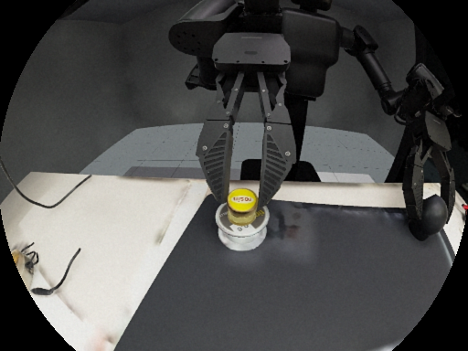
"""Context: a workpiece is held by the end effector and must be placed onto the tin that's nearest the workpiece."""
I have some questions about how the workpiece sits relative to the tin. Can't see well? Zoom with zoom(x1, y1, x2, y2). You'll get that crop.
zoom(190, 160, 290, 260)
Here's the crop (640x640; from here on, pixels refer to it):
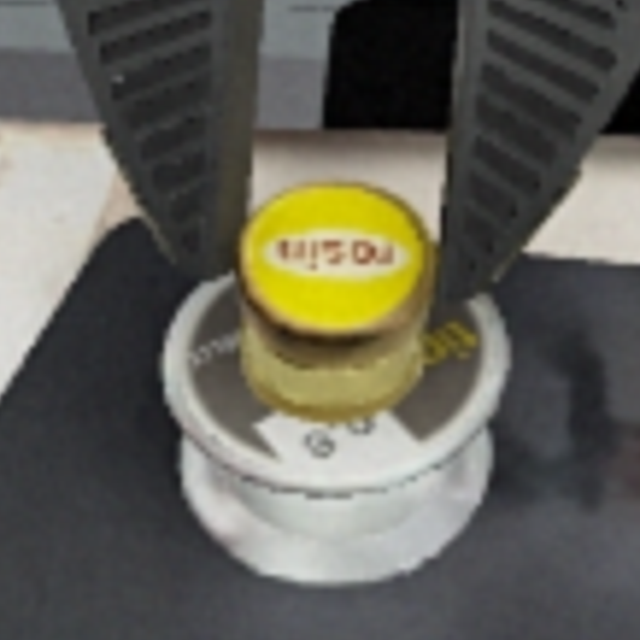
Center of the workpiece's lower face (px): [335, 283]
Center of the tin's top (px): [332, 307]
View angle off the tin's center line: 43°
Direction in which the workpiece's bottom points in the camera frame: [0.04, 0.70, 0.72]
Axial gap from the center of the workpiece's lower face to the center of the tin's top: 0.006 m
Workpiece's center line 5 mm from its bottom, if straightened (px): [336, 260]
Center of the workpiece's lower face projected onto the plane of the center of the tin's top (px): [335, 309]
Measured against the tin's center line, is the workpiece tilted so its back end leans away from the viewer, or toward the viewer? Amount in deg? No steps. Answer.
11° toward
